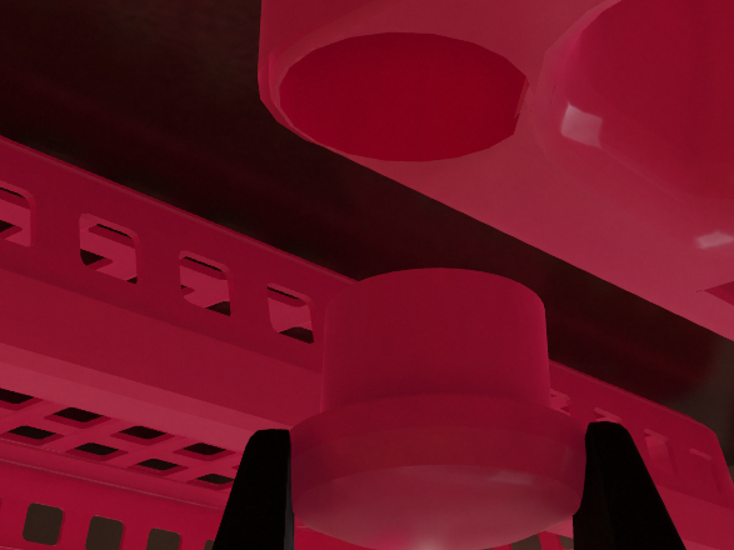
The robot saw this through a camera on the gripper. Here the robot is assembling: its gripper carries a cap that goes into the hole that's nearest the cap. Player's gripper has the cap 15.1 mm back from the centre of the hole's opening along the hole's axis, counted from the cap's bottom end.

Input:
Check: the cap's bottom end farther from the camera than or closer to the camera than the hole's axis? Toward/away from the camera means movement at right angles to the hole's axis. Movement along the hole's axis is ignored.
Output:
Farther

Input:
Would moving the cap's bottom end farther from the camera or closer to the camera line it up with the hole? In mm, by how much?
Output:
Closer, 17 mm

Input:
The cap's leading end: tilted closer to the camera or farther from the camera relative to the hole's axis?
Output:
Farther

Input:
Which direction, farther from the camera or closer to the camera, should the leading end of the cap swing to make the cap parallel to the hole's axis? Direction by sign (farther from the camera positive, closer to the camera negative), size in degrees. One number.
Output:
-2
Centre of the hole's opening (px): (407, 101)
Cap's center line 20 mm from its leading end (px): (437, 509)
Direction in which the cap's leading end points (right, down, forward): [-0.04, -0.90, 0.44]
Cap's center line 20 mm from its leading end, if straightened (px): (435, 511)
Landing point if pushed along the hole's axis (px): (435, 181)
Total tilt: 2°
